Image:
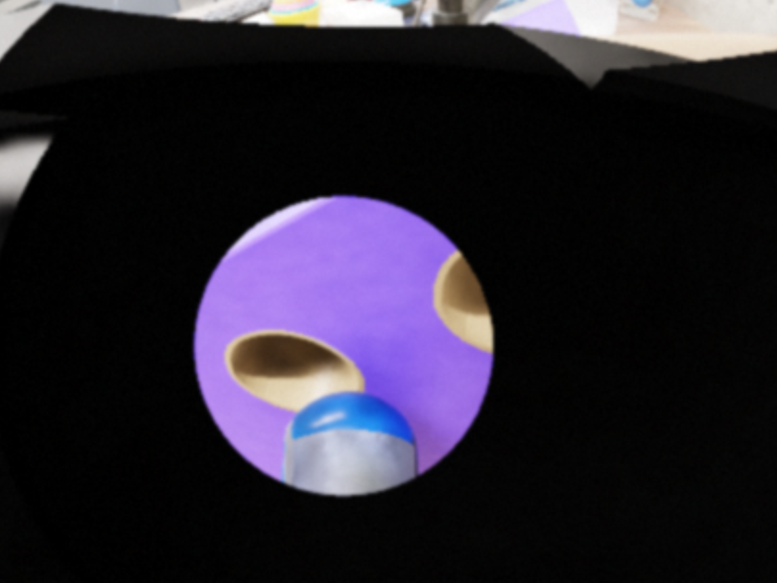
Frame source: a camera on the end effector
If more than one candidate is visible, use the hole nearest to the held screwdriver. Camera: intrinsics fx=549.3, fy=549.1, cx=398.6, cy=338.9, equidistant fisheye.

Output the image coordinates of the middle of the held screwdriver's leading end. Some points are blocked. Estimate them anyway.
[349, 402]
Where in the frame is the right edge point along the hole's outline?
[358, 392]
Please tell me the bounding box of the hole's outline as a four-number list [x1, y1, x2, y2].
[230, 334, 358, 410]
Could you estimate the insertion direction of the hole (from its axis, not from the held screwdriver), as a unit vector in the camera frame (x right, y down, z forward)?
[0.13, -0.78, 0.61]
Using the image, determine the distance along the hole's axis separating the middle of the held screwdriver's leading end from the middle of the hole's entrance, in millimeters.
3.0 mm
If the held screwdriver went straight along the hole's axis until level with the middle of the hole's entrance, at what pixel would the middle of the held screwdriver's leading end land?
[351, 392]
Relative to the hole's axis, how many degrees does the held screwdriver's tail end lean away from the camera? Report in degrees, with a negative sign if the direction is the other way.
0.2
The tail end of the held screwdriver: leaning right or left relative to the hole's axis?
right
